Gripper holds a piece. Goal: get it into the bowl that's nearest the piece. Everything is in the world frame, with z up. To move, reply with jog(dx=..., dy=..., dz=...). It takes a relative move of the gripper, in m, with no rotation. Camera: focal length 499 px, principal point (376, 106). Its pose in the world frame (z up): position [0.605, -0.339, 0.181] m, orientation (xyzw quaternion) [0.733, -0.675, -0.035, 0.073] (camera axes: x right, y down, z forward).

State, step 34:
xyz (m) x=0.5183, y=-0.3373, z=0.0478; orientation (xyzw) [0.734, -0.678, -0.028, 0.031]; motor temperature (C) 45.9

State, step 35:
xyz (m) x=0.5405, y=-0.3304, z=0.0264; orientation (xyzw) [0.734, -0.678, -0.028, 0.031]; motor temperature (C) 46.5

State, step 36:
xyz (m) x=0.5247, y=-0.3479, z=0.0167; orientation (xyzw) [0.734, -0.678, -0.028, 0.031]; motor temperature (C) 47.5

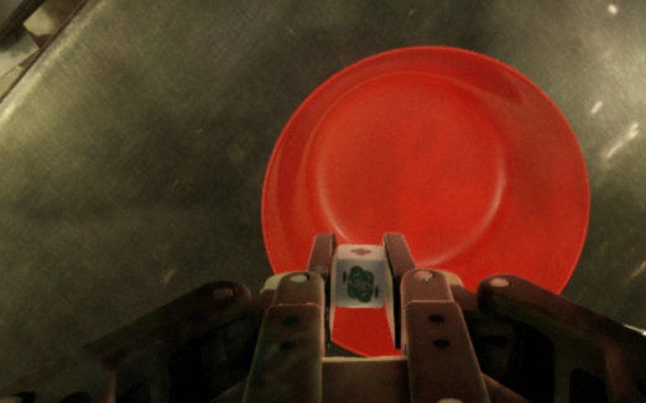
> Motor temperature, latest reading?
47.5 C
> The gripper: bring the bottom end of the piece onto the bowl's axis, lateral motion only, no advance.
jog(dx=0.0197, dy=-0.0228, dz=0.0000)
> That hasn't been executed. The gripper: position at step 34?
x=0.5183, y=-0.3373, z=0.0478
